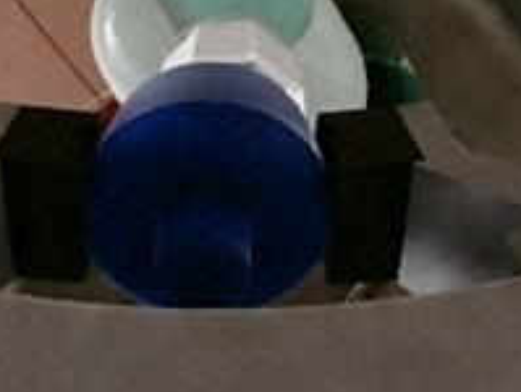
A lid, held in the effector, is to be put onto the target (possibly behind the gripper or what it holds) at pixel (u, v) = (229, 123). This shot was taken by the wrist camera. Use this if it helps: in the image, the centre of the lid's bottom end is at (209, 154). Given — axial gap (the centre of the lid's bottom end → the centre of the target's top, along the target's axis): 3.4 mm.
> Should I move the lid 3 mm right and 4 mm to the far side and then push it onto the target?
Not yet. That move goes the wrong way. Swing the lid's rear end 4 deg to the far side, pivoting on its leading end. Shift the lid 3 mm right and 4 mm to the near side. Then slide it straight on.
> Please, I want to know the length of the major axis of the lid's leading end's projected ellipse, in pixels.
204 px
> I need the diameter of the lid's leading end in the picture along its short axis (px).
178 px
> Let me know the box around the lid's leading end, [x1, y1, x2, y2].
[108, 60, 311, 239]
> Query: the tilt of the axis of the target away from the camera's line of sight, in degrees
21 deg
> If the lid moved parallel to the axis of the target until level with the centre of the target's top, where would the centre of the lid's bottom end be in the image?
(210, 145)
